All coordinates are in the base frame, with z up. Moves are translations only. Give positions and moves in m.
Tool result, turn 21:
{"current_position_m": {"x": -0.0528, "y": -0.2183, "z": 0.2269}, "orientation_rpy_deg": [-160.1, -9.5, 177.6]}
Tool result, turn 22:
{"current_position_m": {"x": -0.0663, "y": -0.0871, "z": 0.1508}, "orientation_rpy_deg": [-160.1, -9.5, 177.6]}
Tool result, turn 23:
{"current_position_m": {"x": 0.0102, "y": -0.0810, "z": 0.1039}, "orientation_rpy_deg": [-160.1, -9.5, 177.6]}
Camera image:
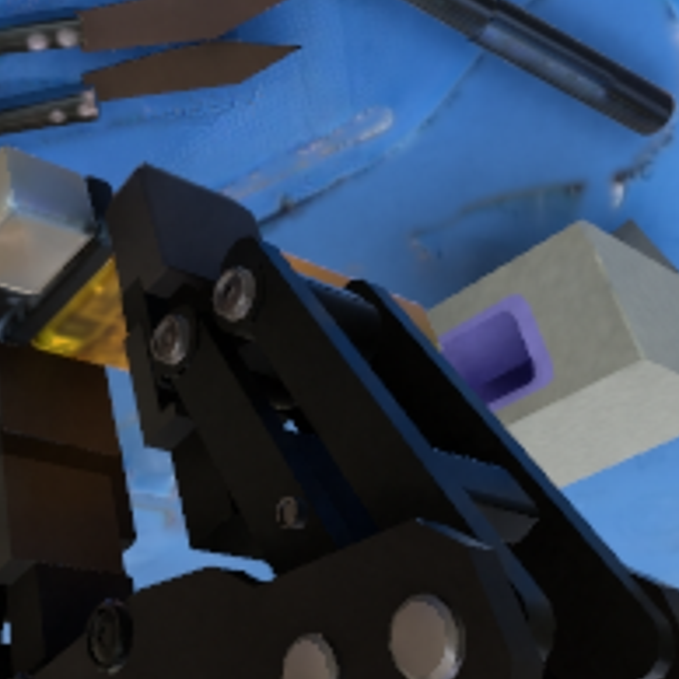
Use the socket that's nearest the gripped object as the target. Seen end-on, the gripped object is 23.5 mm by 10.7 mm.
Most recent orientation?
[-160.1, -9.5, 177.6]
